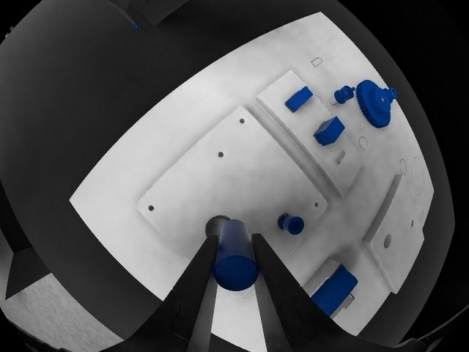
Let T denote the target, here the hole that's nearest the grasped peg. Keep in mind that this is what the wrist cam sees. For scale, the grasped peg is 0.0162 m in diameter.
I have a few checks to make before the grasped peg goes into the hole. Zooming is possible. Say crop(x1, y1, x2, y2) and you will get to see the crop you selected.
crop(180, 180, 300, 300)
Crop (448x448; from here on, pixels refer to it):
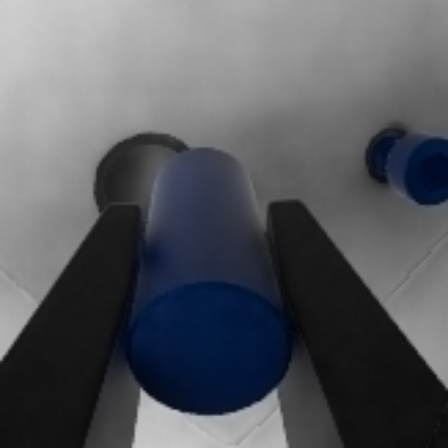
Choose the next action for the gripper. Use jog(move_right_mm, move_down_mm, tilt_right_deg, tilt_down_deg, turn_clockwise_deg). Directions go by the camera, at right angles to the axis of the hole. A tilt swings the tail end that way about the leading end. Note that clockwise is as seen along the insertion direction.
jog(-6.6, 3.2, 10, -6, 0)
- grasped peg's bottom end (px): (203, 193)
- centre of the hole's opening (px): (149, 188)
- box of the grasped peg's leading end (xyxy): [153, 146, 252, 238]
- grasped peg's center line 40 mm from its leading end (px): (207, 312)
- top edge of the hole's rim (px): (149, 144)
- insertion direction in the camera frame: [-0.18, 0.06, 0.98]
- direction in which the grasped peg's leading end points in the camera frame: [-0.01, -0.04, 1.00]
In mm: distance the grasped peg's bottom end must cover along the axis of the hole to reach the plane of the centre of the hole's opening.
Unclear when looking along the axis: about 9 to 23 mm. A side view would help.
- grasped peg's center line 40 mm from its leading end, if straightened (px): (271, 277)
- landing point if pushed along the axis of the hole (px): (184, 171)
